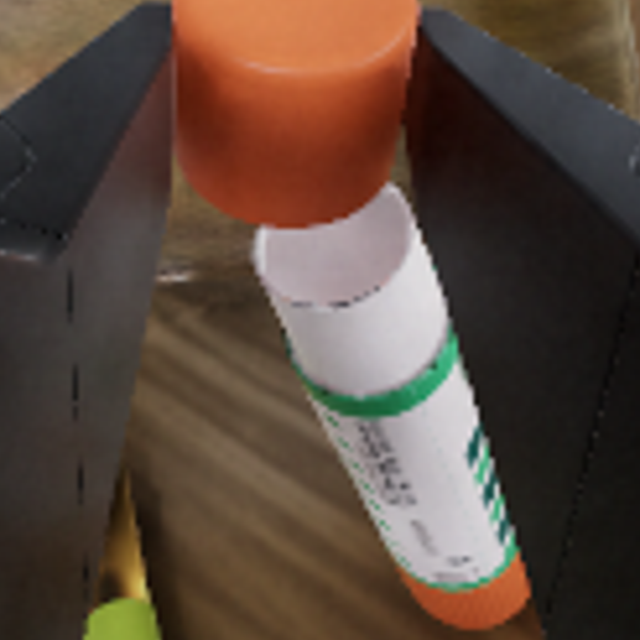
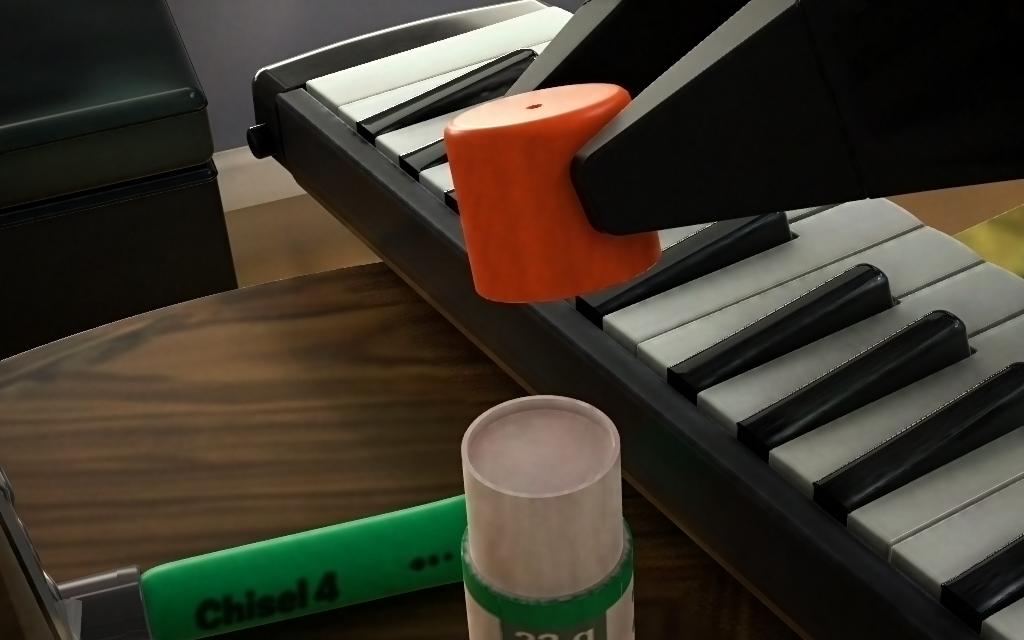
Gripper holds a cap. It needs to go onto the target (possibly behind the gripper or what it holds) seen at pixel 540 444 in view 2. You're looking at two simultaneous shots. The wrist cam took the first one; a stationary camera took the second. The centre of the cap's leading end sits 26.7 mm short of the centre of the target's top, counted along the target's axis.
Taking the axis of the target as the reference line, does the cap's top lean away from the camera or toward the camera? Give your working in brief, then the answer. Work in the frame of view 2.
If it were straight, the cap would be seen about 56° from end-on
It's seen about 75° from end-on
Its top leans 75 - 56 = 19° away from the camera, so its leading end points toward the camera
Final answer: Away
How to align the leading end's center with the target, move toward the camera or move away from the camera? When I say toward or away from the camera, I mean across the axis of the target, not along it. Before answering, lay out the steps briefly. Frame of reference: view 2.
View 2: leading end at (568, 271), target at (540, 444)
View 1: leading end at (283, 139), target at (331, 236)
Let g be the gap along the axis, d the offset away from view 2's camera, and s the offset to the right in view 2
s ≈ 5.2 mm
In view 2 it looks 23.3 mm out along the axis: 0.77 g + 0.64 d - 0.01 s = 23.3
In view 1 it looks 12.1 mm out along the axis: 0.65 g - 0.55 d - 0.52 s = 12.1
Solving: g = 26.6 mm, d = 4.5 mm
Final answer: Toward
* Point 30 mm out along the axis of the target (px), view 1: (265, 82)
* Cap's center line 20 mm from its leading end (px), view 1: (293, 10)
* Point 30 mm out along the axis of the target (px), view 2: (530, 271)
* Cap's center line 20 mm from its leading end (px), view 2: (539, 129)
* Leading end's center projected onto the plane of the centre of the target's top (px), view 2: (575, 422)
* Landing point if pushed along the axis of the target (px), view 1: (343, 276)
